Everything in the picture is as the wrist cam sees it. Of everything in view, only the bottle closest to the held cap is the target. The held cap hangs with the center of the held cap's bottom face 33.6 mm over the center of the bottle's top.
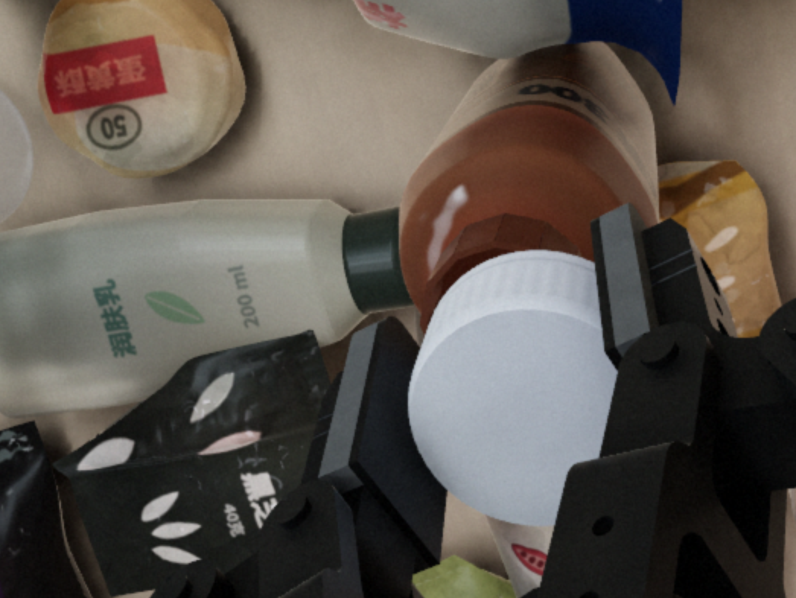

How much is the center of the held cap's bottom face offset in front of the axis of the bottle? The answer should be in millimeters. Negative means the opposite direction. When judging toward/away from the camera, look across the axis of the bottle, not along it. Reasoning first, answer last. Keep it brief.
Leading end at (542,353), bottle at (502,321)
Gap along the axis ≈ 33.6 mm
Pushed straight on, it lands at (557,280)
Its miss has a component of 53.5 px toward the viewer
Scale that way ≈ 4.78 px/mm
Offset = 53.5 / 4.78 = 11.2 mm
Answer: 11.2

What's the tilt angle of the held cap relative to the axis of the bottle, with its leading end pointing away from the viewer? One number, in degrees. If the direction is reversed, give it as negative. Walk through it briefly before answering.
Leading end at (542,353)
20 mm back along its center line: (533,418)
If it were straight, that would be at (531,410)
The difference has a component of 6.9 px away from the viewer
At about 6.04 px/mm, that's 6.9 / 6.04 = 1.1 mm
Its back end leans asin(1.1 / 20) = 3° that way, so its leading end points toward the viewer
Answer: -3

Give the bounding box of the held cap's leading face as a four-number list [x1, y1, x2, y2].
[428, 246, 660, 455]

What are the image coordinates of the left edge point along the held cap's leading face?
(429,325)

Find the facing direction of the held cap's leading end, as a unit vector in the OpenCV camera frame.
[0.11, -0.31, 0.94]
